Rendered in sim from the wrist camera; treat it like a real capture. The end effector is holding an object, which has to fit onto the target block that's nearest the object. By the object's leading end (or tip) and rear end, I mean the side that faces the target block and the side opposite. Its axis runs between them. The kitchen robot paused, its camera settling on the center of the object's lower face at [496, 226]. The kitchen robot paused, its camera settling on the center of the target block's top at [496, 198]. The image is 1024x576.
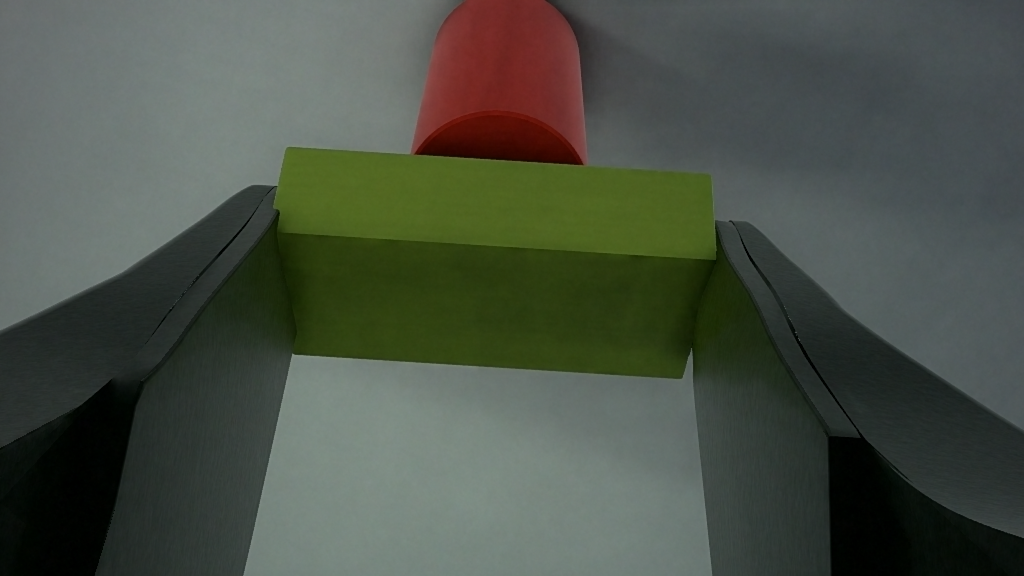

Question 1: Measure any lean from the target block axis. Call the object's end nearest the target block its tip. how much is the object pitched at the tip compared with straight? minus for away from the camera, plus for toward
+23°
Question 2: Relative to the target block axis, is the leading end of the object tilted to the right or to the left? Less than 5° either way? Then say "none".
none
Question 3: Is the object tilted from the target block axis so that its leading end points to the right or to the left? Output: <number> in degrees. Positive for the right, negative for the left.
0
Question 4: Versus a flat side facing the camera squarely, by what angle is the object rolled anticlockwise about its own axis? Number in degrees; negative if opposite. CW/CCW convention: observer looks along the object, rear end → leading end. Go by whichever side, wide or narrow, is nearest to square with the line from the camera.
1
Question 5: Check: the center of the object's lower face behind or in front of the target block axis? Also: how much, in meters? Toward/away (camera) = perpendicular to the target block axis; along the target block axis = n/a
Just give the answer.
0.0002 m behind
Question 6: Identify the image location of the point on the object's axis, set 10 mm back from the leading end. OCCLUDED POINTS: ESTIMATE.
[491, 290]
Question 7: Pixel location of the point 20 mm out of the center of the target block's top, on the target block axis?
[491, 276]
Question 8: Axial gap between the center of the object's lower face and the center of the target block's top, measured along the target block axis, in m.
0.0073 m
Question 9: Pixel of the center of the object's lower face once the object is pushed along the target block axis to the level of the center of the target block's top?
[497, 200]
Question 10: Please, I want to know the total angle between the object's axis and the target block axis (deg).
23
